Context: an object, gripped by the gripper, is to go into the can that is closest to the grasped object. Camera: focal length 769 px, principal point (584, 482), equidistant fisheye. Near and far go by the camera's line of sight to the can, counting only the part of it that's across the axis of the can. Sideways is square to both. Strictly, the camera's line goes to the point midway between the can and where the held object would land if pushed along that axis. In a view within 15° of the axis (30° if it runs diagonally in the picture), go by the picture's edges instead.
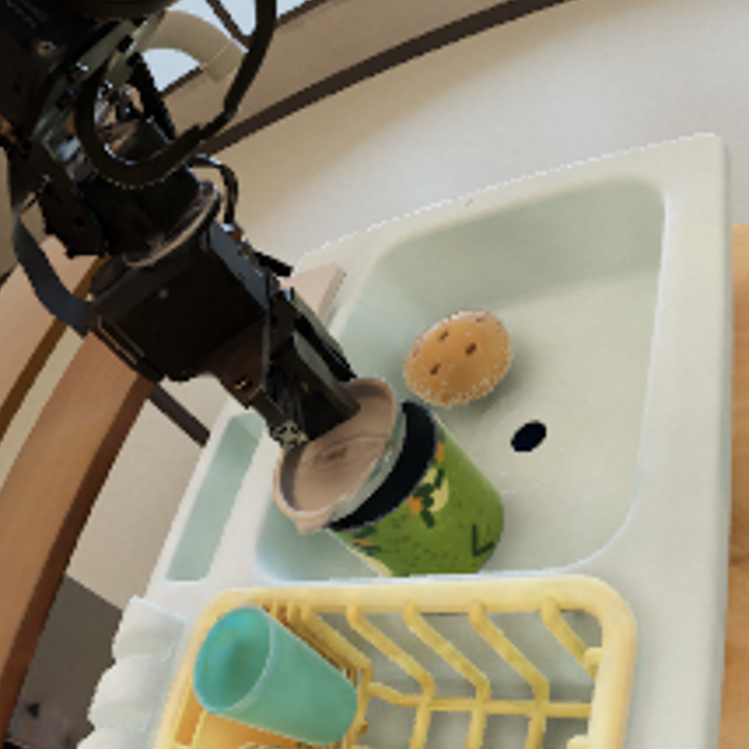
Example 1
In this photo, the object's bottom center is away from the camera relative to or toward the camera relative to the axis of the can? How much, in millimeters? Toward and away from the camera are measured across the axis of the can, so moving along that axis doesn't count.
Unclear from this view: probably between 1 mm away and 11 mm away. I'd look again from closer, or from another side.
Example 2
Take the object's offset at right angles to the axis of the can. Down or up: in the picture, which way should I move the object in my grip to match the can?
up
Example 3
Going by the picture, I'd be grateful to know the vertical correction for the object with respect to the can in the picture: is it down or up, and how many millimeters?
Up, 5 mm
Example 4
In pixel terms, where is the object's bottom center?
(346, 457)
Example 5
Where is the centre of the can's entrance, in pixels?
(370, 462)
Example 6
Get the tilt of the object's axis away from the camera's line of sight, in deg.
56 degrees
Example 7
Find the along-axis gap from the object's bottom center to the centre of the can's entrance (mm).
6 mm
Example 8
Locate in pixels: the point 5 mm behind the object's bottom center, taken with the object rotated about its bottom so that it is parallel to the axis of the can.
(339, 450)
